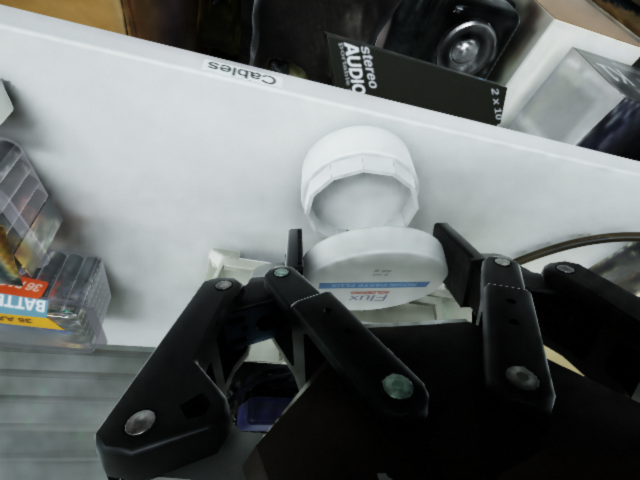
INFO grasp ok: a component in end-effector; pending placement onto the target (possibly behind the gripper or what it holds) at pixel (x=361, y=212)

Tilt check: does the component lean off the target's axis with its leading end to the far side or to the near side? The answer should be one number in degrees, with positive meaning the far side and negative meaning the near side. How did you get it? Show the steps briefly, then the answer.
If it were straight, the component would be seen about 58° from end-on
It's seen about 64° from end-on
Its rear end leans 64 - 58 = 6° to the far side, so its leading end points to the near side
Final answer: -6

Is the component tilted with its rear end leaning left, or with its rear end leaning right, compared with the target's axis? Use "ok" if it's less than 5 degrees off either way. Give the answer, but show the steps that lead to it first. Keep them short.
Leading end at [370, 261]
10 mm back along its center line: [373, 281]
If it were straight, that would be at [372, 280]
The difference has a component of 0.1 px right
At about 2.29 px/mm, that's 0.1 / 2.29 = 0.0 mm
Its rear end leans asin(0.0 / 10) = 0° that way
Final answer: ok

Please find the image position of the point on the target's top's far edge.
[366, 244]

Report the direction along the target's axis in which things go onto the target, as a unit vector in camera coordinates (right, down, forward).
[-0.03, -0.80, 0.60]

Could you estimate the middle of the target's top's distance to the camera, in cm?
17.6 cm

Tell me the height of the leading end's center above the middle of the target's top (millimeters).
29.5 mm

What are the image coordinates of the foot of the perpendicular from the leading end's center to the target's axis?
[368, 261]

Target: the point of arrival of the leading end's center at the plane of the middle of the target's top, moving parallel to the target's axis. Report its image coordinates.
[363, 212]

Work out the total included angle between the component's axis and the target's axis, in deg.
7 degrees
